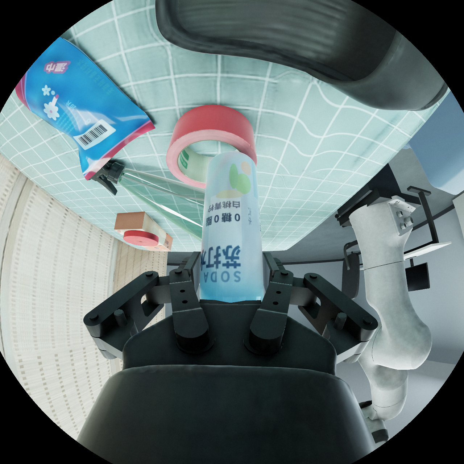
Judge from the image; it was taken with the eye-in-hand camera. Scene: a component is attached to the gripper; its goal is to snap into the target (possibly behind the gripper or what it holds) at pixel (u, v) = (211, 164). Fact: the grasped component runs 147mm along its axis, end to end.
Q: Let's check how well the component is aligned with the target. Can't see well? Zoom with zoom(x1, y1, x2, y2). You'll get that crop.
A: zoom(140, 50, 380, 290)
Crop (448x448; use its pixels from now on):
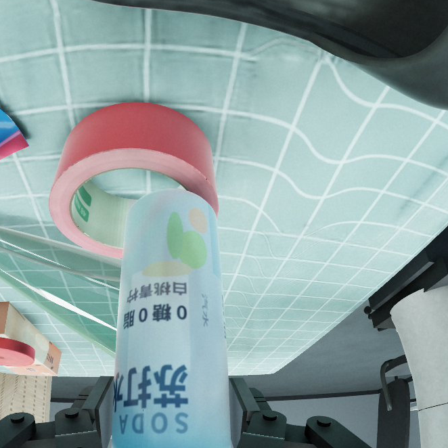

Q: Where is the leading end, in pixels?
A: (171, 213)

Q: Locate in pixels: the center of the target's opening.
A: (132, 214)

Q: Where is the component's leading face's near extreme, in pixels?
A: (174, 186)

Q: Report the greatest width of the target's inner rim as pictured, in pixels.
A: 124 px

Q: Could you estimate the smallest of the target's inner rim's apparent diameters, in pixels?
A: 79 px

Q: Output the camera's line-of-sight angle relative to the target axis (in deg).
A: 50°

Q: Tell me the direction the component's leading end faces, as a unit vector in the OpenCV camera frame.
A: [0.00, -0.94, 0.35]

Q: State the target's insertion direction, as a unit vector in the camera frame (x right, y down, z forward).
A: [-0.01, -0.94, 0.33]

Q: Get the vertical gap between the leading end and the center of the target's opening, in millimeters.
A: 2.5 mm

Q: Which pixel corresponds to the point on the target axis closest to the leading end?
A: (132, 217)

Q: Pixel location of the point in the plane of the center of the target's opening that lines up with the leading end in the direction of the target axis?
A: (171, 210)

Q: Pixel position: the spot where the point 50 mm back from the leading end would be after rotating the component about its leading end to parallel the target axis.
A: (172, 288)

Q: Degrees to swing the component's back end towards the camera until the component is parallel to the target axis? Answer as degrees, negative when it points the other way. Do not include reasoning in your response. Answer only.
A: -1

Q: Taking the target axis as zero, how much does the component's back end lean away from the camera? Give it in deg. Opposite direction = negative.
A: -1

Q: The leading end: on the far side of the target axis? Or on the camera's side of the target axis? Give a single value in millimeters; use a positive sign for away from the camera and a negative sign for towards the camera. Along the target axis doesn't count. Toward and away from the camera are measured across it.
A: -4.8

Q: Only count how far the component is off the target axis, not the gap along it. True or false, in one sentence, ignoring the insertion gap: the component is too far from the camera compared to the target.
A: False, it is not too far from the camera.
